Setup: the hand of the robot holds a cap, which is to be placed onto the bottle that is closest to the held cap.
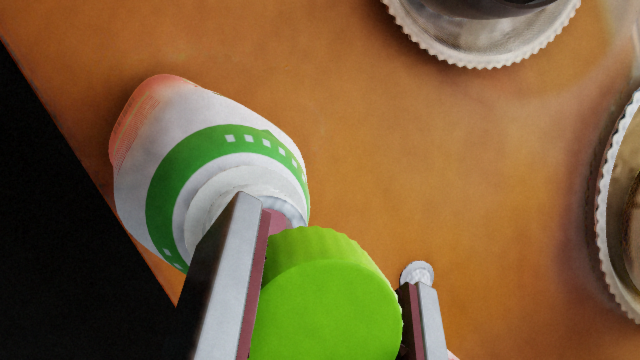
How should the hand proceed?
Tilt the cap's rear end 7° right, pivoting on its leading end. Move the cap 0.8 mm up in the image. Then slide it straight on.
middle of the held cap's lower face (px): [304, 300]
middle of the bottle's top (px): [261, 243]
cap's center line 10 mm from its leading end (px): [315, 323]
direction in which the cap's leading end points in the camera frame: [-0.23, -0.23, 0.95]
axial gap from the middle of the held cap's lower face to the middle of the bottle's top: 33.4 mm
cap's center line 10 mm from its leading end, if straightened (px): [321, 322]
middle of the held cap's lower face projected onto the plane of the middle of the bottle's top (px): [261, 247]
